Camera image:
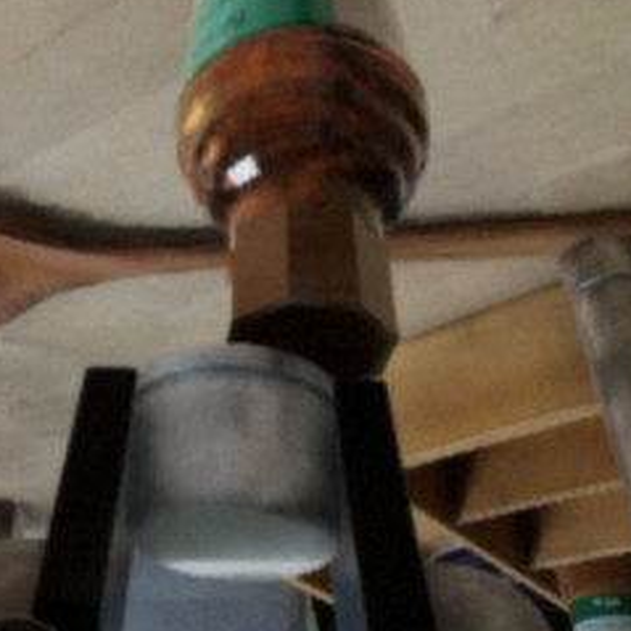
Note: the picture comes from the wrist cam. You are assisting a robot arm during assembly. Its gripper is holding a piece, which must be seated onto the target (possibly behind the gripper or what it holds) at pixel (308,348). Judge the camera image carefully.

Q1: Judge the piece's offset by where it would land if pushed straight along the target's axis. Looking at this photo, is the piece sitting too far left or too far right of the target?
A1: It's sitting too far left.

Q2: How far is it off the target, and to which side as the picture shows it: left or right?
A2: 10.3 mm to the left

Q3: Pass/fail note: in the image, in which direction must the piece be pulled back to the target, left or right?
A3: Right

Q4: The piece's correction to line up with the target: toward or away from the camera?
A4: Toward

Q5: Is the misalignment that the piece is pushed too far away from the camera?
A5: Yes
